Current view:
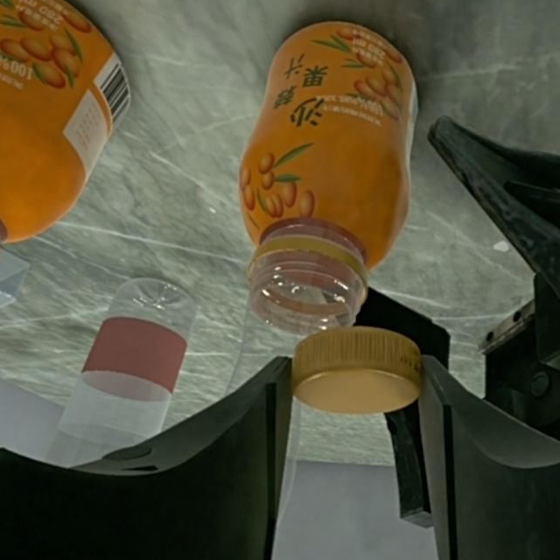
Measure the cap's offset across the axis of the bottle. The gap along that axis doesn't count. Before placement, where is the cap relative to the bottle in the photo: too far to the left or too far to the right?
It's too far to the right.
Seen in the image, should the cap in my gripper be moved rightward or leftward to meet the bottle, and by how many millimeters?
Leftward, 19.4 mm
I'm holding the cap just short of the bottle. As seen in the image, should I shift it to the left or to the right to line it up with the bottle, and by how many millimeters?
To the left, 19.4 mm
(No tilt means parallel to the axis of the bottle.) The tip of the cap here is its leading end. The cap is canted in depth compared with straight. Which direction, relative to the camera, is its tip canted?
Away from the camera
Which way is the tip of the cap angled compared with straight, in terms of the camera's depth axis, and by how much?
Away from the camera, 2°
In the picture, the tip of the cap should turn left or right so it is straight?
right
